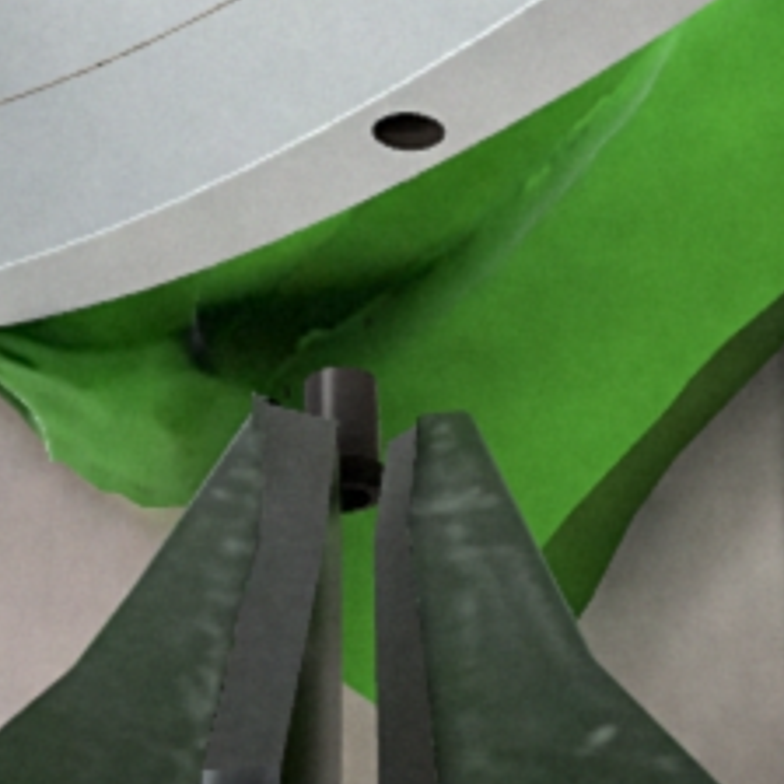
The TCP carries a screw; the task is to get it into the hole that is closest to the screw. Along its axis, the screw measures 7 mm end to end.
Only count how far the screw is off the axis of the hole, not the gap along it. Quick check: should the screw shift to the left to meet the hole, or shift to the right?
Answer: It should shift to the right.

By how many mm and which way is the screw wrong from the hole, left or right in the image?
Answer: 3.3 mm left

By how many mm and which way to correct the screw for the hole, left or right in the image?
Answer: 3.3 mm right

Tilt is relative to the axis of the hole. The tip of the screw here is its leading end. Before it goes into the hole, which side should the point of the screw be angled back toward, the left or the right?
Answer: It should be angled back toward the right.

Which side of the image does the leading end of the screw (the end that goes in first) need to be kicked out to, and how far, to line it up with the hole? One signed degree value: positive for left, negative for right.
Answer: -5°

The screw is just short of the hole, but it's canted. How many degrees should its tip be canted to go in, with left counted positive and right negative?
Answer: -5°

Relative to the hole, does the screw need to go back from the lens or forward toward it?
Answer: Forward toward the lens, 1.7 mm.

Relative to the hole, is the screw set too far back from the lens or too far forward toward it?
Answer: Too far back from the lens, 1.7 mm.
